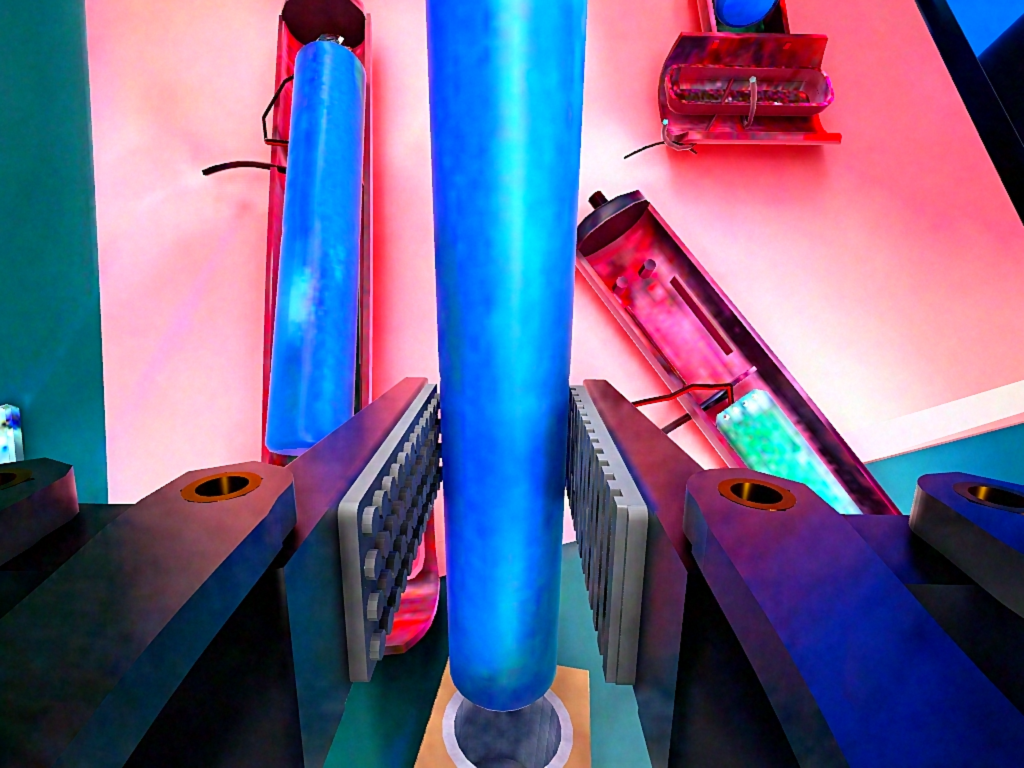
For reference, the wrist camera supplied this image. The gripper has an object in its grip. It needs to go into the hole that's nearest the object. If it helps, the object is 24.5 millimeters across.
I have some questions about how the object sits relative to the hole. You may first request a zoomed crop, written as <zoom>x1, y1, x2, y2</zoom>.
<zoom>240, 198, 810, 768</zoom>
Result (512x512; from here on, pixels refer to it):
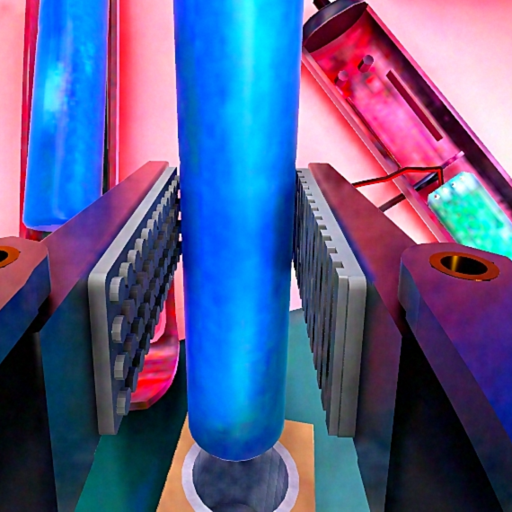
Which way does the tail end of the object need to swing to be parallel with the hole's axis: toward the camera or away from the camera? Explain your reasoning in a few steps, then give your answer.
If it were straight, the object would be seen about 46° from end-on
It's seen about 43° from end-on
Its tail end leans 46 - 43 = 3° toward the camera, so its leading end points away from the camera
So: Away
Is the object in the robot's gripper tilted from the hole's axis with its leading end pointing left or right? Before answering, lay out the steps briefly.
Leading end at [236, 423]
50 mm back along its center line: [237, 249]
If it were straight, that would be at [254, 245]
The difference has a component of 16.4 px left
At about 4.41 px/mm, that's 16.4 / 4.41 = 3.7 mm
Its tail end leans asin(3.7 / 50) = 4° that way, so its leading end points right
So: Right
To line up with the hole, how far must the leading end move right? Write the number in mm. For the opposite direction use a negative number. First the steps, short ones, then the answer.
Leading end at [236, 423], hole at [240, 473]
Gap along the axis ≈ 15.6 mm
Pushed straight in, it lands at [231, 470]
Its miss has a component of 9.4 px left
Scale that way ≈ 3.76 px/mm
Offset = 9.4 / 3.76 = 2.5 mm
So: 2.5
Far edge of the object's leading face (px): [240, 387]
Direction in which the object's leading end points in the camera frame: [-0.01, 0.95, 0.31]
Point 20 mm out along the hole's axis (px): [247, 411]
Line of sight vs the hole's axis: 41 degrees
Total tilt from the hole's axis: 5 degrees
